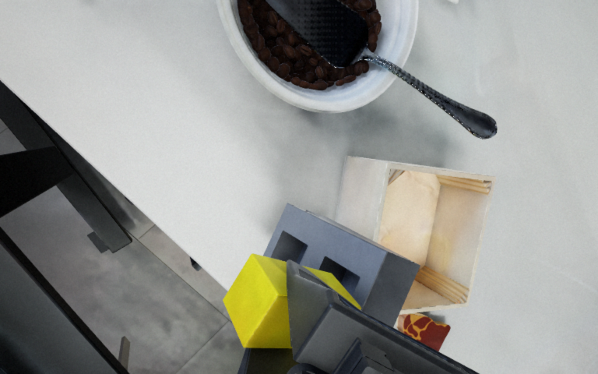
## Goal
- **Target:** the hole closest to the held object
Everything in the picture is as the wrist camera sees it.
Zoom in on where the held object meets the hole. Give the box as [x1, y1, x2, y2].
[220, 164, 430, 374]
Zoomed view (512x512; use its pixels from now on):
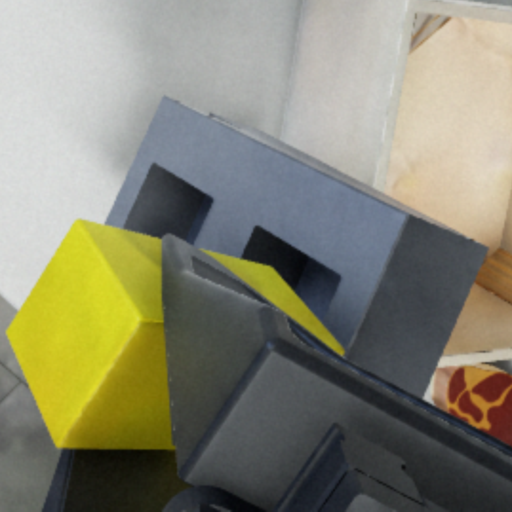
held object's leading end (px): [273, 354]
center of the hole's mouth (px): [271, 305]
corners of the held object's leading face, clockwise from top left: [272, 265], [347, 351], [275, 453], [209, 357]
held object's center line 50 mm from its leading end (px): [108, 334]
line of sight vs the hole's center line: 38.8°
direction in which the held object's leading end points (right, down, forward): [0.70, 0.32, 0.64]
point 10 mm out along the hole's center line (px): [245, 299]
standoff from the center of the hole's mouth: 4 mm
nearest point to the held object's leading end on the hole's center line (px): [260, 302]
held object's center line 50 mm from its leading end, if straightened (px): [113, 328]
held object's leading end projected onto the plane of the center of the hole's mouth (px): [285, 356]

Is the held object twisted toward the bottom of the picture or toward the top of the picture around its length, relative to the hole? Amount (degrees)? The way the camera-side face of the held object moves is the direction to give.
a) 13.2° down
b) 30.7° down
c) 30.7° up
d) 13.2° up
a

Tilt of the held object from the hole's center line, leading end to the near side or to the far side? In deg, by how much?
near side, 1.2°

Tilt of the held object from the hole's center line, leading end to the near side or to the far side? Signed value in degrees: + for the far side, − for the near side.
-1.2

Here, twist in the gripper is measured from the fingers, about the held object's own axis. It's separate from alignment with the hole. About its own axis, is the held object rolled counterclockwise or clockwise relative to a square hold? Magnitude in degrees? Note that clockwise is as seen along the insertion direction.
clockwise, 1.1°

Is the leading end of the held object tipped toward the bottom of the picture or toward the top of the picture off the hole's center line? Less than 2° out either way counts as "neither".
neither

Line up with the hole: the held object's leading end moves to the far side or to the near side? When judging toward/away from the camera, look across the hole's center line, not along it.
far side

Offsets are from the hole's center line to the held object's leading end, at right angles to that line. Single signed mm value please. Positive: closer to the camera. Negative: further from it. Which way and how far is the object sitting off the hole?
6
